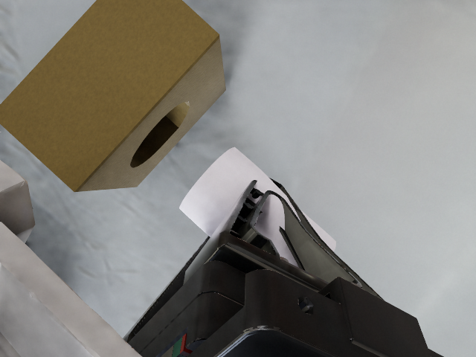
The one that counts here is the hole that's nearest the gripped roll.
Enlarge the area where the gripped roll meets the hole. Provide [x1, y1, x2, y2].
[60, 70, 330, 340]
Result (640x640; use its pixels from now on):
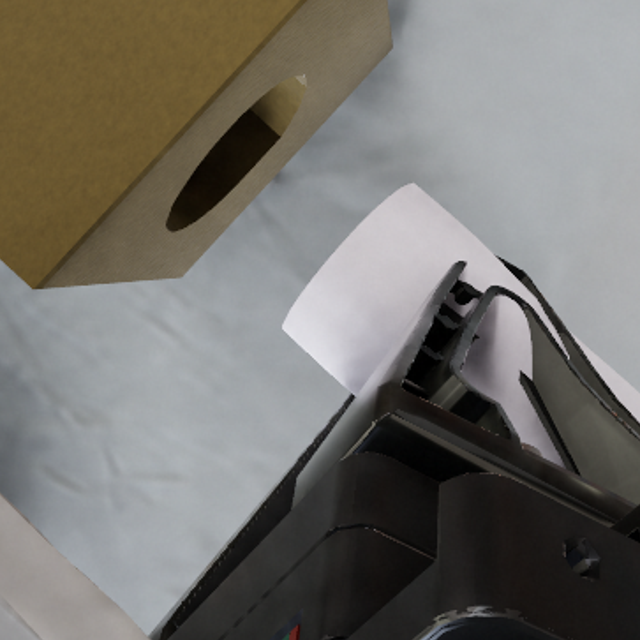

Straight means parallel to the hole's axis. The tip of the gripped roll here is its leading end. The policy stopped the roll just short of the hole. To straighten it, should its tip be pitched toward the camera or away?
Its tip should be pitched toward the camera.
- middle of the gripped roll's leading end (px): [349, 257]
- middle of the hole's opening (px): [237, 155]
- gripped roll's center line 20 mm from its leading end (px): [431, 333]
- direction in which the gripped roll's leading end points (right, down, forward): [-0.74, -0.67, 0.08]
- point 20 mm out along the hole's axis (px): [318, 229]
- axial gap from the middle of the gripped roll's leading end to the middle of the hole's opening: 27.8 mm
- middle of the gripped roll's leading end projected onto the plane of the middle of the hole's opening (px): [235, 152]
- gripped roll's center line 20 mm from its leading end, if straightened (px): [431, 332]
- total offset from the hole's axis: 3.2 mm
